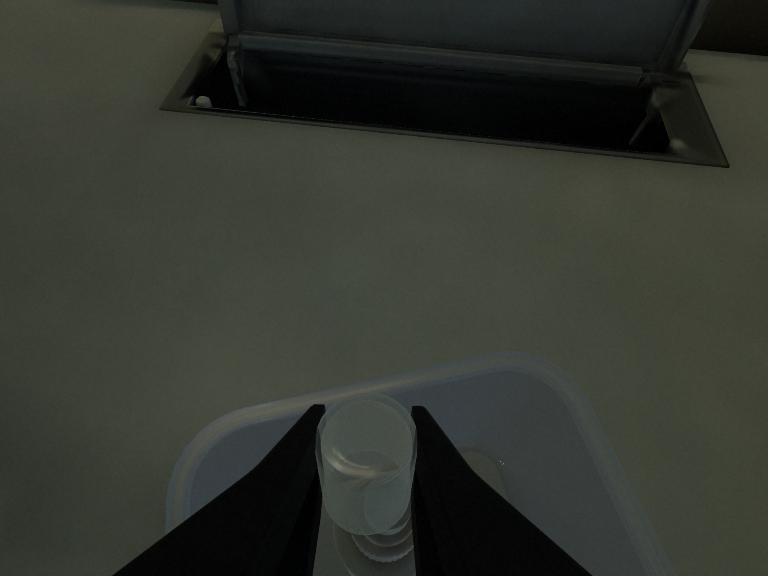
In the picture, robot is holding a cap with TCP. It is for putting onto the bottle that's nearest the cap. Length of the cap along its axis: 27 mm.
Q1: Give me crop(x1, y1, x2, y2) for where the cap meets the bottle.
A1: crop(250, 400, 420, 570)
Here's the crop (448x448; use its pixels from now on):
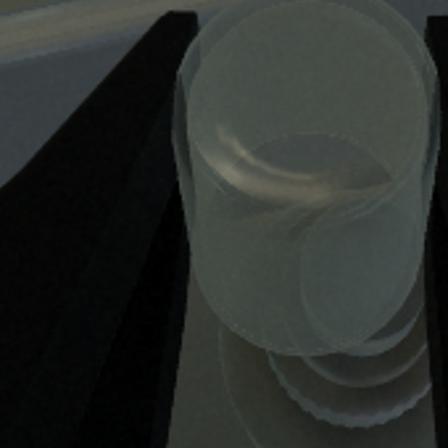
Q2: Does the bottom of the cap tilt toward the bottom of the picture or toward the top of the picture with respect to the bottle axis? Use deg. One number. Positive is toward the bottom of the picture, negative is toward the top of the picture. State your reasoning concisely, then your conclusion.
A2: Bottom at (307, 234)
20 mm back along its center line: (307, 132)
If it were straight, that would be at (305, 181)
The difference has a component of 50.2 px toward the top of the picture
At about 12.8 px/mm, that's 50.2 / 12.8 = 3.9 mm
Its rear end leans asin(3.9 / 20) = 11° that way, so its bottom points toward the bottom of the picture
Answer: 11
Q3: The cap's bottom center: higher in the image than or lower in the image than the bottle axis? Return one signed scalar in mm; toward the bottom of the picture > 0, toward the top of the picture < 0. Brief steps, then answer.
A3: Bottom at (307, 234), bottle at (365, 265)
Gap along the axis ≈ 14.0 mm
Pushed straight on, it lands at (308, 262)
Its miss has a component of 2.2 px toward the top of the picture
Scale that way ≈ 10.56 px/mm
Offset = 2.2 / 10.56 = 0.2 mm
Answer: -0.2
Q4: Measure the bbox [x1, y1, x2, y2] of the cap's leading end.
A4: [190, 125, 422, 358]
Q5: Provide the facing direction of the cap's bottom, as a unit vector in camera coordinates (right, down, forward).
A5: [-0.03, 0.71, 0.70]
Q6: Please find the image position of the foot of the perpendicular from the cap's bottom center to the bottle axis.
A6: (370, 236)
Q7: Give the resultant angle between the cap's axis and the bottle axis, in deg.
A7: 11
